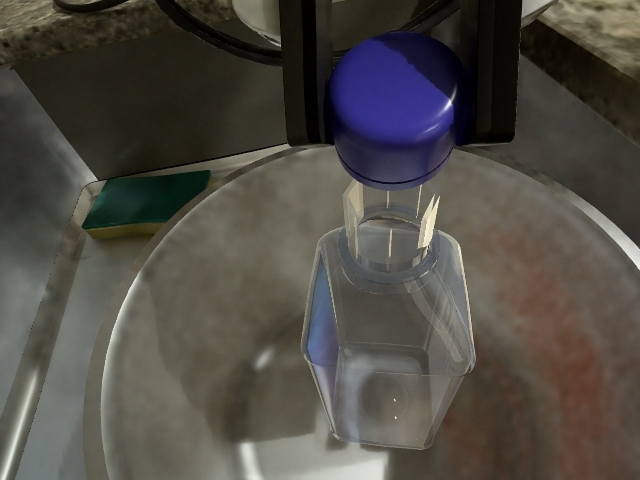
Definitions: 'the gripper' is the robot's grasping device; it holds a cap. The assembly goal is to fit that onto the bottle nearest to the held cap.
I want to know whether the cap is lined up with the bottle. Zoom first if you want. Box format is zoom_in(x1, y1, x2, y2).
zoom_in(230, 0, 570, 340)
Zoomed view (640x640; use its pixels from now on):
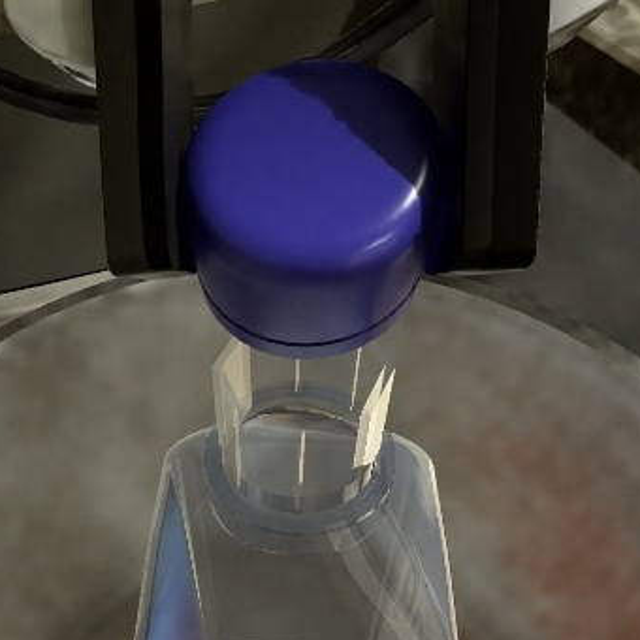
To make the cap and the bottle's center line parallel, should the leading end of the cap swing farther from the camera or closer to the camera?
Closer
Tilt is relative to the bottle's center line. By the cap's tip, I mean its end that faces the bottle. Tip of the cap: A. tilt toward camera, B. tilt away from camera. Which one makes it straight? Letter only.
A
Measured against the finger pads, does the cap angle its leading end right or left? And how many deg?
Right, 0.1 degrees
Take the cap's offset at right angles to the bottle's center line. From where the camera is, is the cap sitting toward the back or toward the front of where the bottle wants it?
back
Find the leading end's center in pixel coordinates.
(307, 258)
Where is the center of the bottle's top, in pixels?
(301, 366)
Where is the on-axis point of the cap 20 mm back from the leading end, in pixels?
(310, 164)
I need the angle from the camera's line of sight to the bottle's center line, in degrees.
46.4 degrees
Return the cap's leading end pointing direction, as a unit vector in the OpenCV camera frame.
[0.17, 0.29, 0.94]
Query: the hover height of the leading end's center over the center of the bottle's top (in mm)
11.0 mm
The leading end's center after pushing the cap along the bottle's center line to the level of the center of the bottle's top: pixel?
(304, 318)
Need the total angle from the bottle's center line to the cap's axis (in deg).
22.5 degrees
